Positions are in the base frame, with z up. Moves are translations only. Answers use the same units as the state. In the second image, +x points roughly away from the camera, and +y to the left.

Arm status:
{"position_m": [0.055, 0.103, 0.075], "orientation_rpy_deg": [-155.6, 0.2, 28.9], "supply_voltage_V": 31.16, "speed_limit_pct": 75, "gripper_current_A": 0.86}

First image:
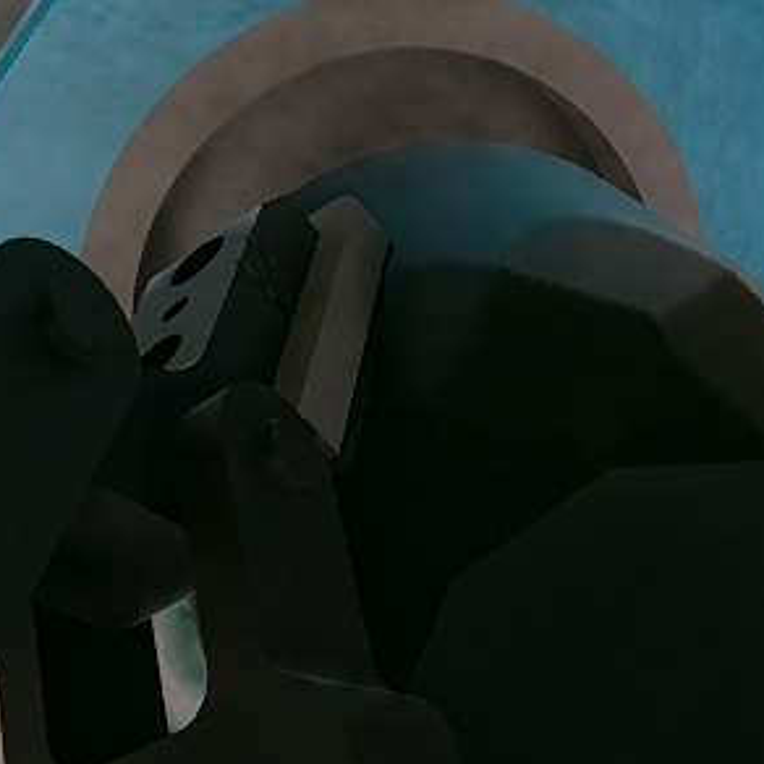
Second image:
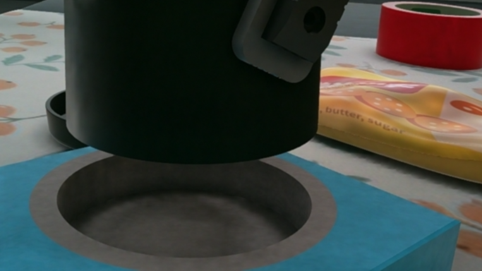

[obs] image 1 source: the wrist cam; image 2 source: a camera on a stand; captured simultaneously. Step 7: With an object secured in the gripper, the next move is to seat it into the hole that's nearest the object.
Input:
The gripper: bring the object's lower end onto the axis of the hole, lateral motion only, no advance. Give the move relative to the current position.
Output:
[-0.008, 0.001, 0.000]
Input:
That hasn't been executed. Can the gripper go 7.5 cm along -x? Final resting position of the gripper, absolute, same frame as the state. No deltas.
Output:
[-0.020, 0.103, 0.075]
